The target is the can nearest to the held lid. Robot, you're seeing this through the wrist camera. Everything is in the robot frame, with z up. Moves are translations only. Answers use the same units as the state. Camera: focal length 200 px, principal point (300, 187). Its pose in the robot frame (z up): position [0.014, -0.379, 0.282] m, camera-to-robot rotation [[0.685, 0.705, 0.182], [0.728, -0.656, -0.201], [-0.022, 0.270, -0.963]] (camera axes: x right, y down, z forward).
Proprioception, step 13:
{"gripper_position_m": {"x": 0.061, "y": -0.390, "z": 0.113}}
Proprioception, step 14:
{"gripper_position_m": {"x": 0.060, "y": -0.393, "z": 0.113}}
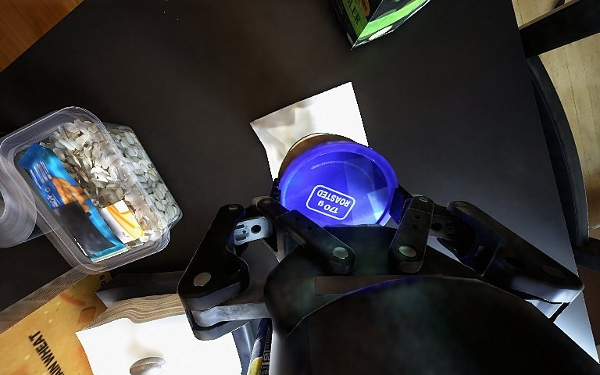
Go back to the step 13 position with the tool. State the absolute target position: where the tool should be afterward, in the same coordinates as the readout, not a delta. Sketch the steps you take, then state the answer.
Now at {"x": 0.060, "y": -0.393, "z": 0.113}
Move by {"x": 0.001, "y": 0.003, "z": 0.000}
x: 0.060 + 0.001 = 0.061
y: -0.393 + 0.003 = -0.390
z: 0.113 + 0.000 = 0.113
So: {"x": 0.061, "y": -0.390, "z": 0.113}
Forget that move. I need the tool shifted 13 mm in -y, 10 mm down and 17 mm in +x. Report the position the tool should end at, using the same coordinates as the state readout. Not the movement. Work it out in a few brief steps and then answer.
Now at {"x": 0.060, "y": -0.393, "z": 0.113}
Move by {"x": 0.017, "y": -0.013, "z": -0.010}
x: 0.060 + 0.017 = 0.077
y: -0.393 - 0.013 = -0.406
z: 0.113 - 0.010 = 0.103
So: {"x": 0.077, "y": -0.406, "z": 0.103}
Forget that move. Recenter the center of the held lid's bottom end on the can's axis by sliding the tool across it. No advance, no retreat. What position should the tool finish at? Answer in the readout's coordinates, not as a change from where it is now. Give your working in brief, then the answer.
Now at {"x": 0.060, "y": -0.393, "z": 0.113}
Move by {"x": -0.007, "y": 0.000, "z": 0.000}
x: 0.060 - 0.007 = 0.053
y: -0.393 + 0.000 = -0.393
z: 0.113 + 0.000 = 0.113
So: {"x": 0.053, "y": -0.393, "z": 0.113}
